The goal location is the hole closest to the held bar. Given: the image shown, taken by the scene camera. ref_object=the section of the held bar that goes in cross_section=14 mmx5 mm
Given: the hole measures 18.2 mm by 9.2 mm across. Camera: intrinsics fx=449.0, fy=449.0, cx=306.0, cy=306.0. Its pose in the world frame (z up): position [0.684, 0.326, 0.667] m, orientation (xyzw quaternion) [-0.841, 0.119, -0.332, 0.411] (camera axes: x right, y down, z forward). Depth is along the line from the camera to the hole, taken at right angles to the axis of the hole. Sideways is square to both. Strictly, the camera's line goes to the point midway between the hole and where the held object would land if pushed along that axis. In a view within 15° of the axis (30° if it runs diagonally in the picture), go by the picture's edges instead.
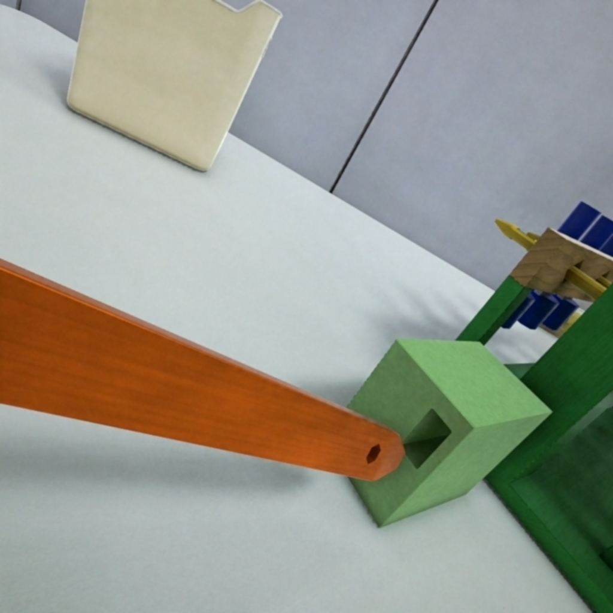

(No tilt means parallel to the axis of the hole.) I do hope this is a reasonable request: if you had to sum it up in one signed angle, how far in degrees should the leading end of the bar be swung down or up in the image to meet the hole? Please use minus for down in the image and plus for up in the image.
+12°
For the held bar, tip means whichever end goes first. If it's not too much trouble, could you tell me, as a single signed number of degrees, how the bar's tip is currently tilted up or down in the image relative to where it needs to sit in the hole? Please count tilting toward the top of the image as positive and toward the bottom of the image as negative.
-12°
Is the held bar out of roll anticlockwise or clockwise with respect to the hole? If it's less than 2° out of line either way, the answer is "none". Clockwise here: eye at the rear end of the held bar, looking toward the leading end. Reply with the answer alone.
anticlockwise
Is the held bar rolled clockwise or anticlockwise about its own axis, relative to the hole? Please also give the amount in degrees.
21° anticlockwise
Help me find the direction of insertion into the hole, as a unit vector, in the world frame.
[1.00, 0.00, 0.00]
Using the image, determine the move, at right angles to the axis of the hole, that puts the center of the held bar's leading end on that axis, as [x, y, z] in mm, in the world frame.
[0.0, 3.3, 2.1]
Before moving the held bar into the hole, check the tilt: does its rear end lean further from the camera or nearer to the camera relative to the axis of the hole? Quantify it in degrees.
17° nearer
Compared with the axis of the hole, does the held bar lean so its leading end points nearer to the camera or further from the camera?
further
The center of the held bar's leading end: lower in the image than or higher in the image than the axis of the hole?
lower
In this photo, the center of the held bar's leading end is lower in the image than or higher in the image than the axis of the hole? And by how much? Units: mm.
4 mm lower
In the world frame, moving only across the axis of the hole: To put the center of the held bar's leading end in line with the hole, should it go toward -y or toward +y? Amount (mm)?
3 mm +y
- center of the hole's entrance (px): [424, 439]
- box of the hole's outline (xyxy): [399, 407, 452, 470]
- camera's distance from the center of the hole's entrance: 14.8 cm
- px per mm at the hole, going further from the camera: 2.7
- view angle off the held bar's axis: 24°
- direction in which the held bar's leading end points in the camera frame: [0.56, 0.38, 0.73]
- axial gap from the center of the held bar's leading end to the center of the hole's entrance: 14 mm
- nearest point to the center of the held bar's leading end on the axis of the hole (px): [396, 444]
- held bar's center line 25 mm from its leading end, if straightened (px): [337, 474]
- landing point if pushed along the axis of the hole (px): [427, 452]
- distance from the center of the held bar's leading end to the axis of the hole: 4 mm
